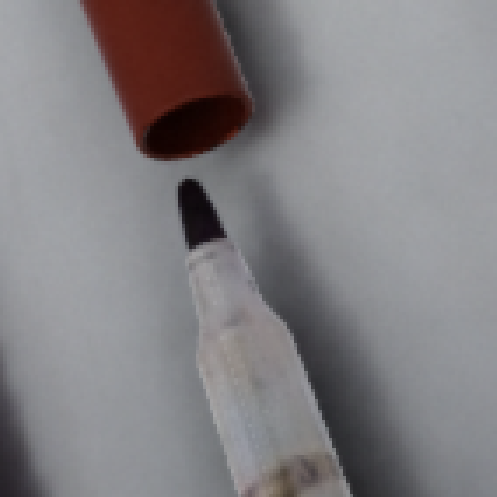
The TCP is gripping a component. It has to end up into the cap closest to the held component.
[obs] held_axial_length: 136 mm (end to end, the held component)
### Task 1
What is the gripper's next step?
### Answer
Shift the component 0.0024 m right and 0.0016 m closer to the camera. Then guide it straight in.
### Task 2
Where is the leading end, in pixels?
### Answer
(186, 179)
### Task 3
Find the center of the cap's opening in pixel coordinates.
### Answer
(196, 128)
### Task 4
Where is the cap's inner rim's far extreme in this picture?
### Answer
(204, 150)
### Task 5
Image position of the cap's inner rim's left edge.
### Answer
(146, 147)
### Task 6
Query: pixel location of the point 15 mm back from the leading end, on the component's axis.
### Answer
(238, 332)
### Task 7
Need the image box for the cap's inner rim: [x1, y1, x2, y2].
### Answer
[146, 97, 245, 157]
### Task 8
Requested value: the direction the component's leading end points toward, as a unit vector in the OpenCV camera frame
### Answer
[-0.29, -0.84, 0.46]
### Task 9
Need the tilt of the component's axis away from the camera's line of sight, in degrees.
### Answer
63.8
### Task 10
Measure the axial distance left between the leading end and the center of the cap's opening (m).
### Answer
0.0035
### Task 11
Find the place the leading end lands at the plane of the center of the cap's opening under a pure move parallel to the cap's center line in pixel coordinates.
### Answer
(173, 146)
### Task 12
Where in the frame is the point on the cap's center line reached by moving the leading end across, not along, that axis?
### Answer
(209, 162)
